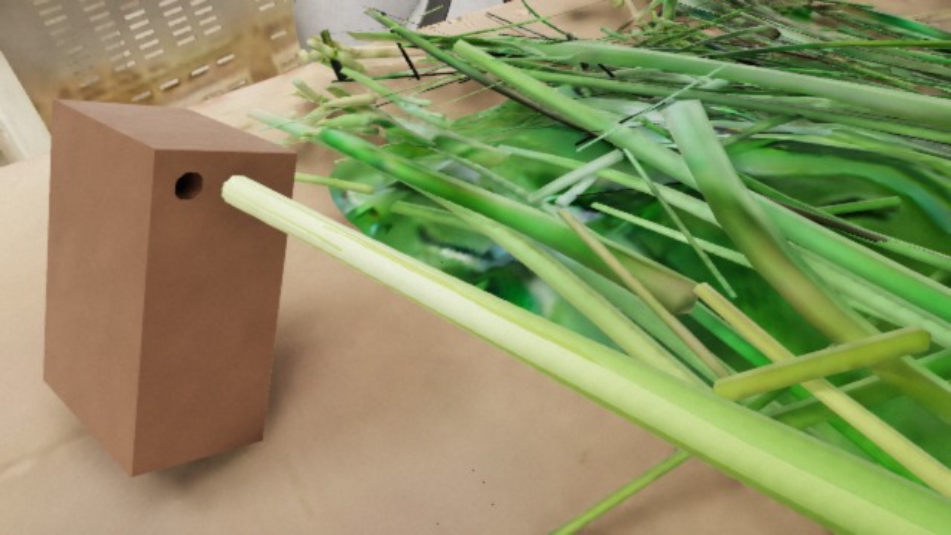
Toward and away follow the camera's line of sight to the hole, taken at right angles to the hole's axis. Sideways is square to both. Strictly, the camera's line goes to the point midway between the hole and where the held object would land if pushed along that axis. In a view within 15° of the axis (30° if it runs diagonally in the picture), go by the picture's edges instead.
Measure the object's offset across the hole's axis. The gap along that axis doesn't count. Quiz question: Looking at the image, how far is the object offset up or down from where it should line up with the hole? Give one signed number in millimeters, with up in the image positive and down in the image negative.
+3.1 mm
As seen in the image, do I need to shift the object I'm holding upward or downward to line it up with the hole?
downward
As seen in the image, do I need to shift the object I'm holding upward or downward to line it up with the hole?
downward
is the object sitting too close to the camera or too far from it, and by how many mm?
too close to the camera, 6.7 mm
